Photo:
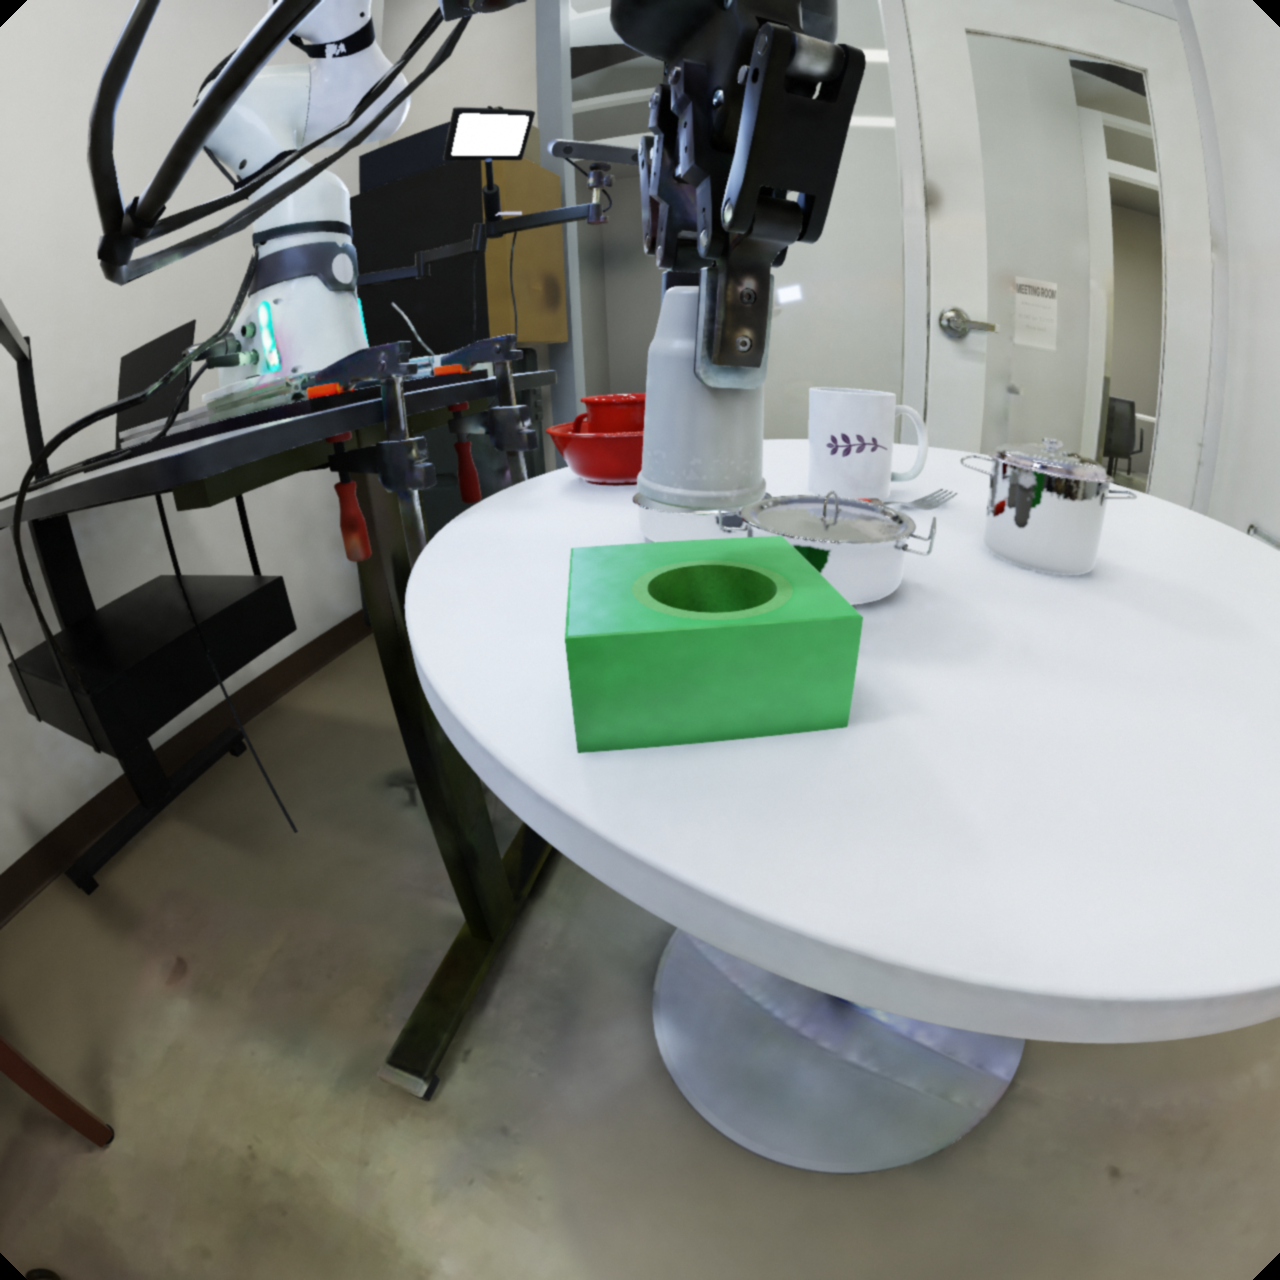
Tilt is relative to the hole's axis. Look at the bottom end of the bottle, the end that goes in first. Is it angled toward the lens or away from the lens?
away

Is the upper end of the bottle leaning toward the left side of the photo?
No

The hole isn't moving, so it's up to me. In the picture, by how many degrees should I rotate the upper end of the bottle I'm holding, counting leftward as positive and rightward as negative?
3°

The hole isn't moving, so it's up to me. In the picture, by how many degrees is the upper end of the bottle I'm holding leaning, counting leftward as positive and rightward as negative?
-3°

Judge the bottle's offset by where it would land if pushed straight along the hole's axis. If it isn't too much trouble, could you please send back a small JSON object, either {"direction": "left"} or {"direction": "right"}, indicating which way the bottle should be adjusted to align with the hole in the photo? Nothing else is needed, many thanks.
{"direction": "right"}

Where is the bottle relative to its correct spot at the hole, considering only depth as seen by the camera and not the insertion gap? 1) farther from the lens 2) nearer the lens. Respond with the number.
1

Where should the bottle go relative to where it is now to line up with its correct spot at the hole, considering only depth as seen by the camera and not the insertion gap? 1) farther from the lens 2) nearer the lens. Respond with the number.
2
